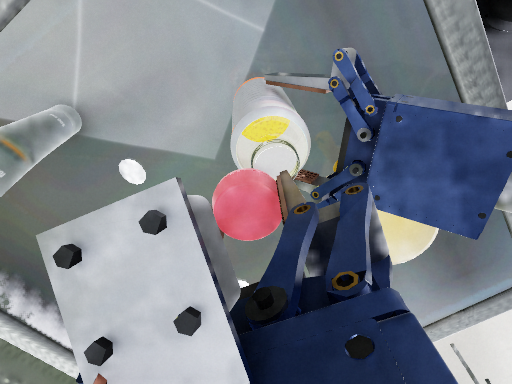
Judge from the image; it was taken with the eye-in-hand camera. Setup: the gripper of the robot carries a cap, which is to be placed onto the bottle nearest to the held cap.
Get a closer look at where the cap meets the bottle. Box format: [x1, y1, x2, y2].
[160, 110, 340, 290]
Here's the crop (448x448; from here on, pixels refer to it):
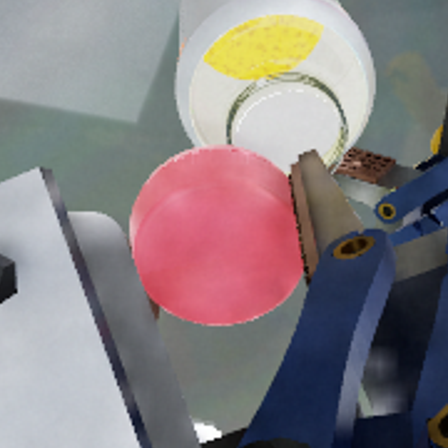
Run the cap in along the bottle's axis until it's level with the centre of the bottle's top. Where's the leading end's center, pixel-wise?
(215, 166)
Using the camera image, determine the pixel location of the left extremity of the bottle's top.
(231, 152)
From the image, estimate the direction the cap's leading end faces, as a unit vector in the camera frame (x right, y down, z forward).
[-0.05, -0.49, 0.87]
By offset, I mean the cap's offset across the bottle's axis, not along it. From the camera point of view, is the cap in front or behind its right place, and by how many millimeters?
Behind, 3.3 mm
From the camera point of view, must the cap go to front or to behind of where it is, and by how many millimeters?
To front, 3.3 mm
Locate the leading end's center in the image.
(218, 215)
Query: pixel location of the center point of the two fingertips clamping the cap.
(220, 236)
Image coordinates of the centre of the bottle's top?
(289, 143)
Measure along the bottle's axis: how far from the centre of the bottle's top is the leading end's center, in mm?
25.8 mm
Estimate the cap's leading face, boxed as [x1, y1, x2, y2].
[136, 141, 298, 282]
